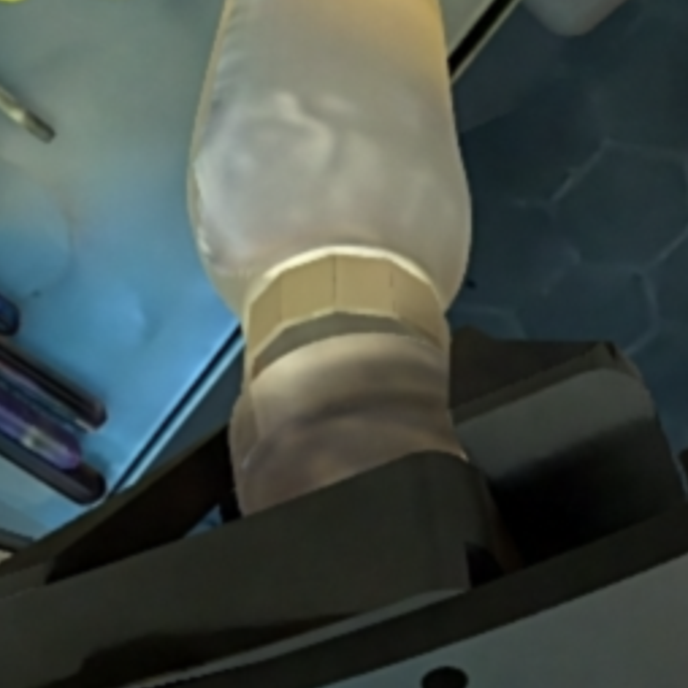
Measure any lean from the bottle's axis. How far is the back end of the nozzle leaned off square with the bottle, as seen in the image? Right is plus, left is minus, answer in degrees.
5°
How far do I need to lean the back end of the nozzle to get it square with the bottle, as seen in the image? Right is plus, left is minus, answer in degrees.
-5°
